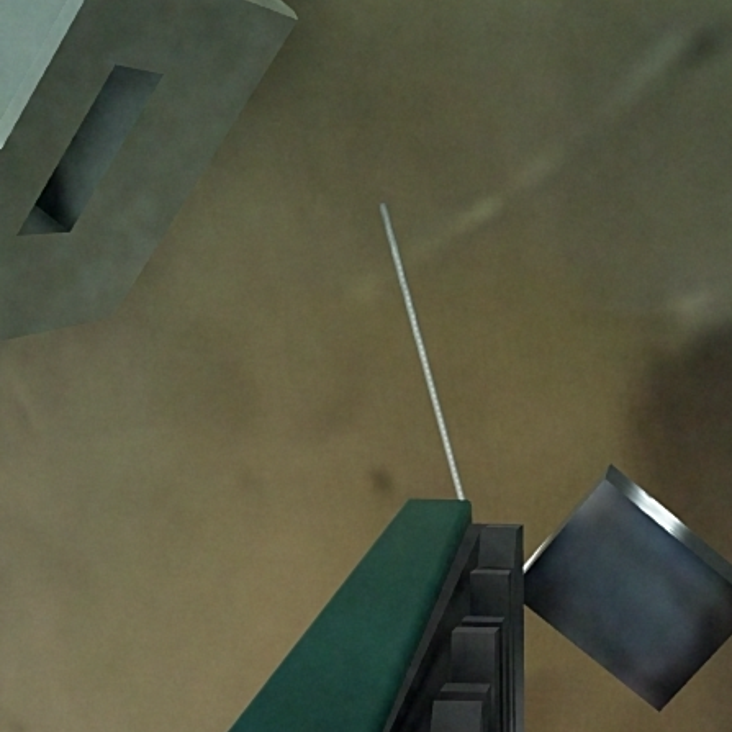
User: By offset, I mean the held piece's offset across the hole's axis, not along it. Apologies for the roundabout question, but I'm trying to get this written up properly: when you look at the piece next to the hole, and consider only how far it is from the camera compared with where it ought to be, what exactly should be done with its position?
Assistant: Move it closer to the camera

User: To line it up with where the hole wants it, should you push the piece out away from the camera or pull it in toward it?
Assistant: Pull in
